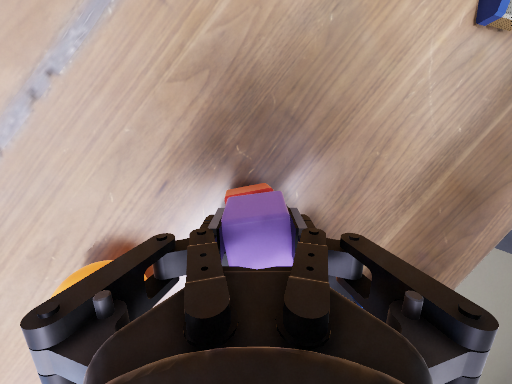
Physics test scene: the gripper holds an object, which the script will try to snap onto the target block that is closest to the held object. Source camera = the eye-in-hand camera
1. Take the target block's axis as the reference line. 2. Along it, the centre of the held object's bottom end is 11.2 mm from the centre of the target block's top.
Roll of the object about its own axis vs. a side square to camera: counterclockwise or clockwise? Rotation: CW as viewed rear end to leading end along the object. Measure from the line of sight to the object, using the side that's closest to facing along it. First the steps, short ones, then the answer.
Across its leading end, its midline runs from [232, 220] to [284, 214]
Square to the camera, that would run from [231, 217] to [284, 216]
So it's rolled about 7° counterclockwise
Answer: counterclockwise
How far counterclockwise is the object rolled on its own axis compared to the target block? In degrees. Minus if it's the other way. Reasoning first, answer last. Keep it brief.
Across its leading end, its midline runs from [232, 220] to [284, 214]
Matched to the target block, that would run from [232, 221] to [284, 213]
So it's rolled about 2° clockwise
Answer: -2
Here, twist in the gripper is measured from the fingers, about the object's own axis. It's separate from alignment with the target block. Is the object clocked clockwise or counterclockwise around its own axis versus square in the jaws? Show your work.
Across its leading end, its midline runs from [232, 220] to [284, 214]
Square in the fingers, that would run from [231, 217] to [284, 217]
So it's rolled about 8° counterclockwise
Answer: counterclockwise
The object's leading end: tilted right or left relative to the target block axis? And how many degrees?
right, 9°
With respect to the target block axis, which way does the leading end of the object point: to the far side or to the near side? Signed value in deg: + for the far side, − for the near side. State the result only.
-10
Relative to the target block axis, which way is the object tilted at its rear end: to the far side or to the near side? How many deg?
far side, 10°
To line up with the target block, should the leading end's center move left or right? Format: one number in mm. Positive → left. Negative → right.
3.4
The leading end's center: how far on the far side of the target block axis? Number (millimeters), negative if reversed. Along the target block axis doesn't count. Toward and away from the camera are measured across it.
-1.0
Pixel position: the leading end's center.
[258, 217]
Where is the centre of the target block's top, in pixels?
[253, 216]
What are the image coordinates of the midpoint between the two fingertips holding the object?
[257, 223]
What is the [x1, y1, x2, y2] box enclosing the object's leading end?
[227, 189, 286, 242]
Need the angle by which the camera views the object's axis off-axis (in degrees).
27°
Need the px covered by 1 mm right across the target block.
1.2
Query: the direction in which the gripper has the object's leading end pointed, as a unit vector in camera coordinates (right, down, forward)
[0.00, -0.35, 0.94]
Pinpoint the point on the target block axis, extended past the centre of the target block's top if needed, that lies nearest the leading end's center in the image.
[254, 219]
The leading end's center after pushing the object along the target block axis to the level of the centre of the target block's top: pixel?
[256, 213]
